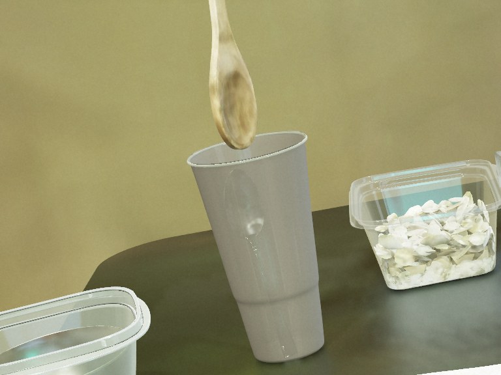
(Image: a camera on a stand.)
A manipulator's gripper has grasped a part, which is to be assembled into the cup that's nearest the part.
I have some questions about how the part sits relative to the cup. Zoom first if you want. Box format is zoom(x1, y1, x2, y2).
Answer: zoom(120, 0, 350, 230)
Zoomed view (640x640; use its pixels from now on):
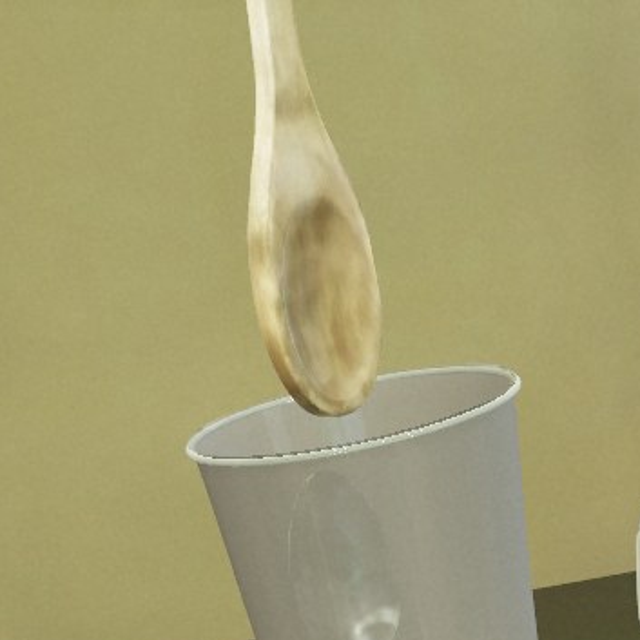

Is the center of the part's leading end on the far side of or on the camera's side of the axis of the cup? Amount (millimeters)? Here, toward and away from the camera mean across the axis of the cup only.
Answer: Hard to tell from this view: somewhere between 17.0 mm to the camera's side and 5.0 mm to the camera's side. I'd look again from closer, or from another side.

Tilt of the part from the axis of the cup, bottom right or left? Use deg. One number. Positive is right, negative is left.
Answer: -3

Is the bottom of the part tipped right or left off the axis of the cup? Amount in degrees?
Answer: 3° left
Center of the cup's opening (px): (351, 410)
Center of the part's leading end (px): (339, 415)
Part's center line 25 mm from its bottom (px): (326, 329)
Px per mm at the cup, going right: 3.5
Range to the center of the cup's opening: 135.3 cm
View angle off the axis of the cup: 79°
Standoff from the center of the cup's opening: 1.1 mm
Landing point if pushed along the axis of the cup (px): (340, 419)
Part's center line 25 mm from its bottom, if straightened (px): (321, 330)
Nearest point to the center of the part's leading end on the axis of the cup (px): (351, 406)
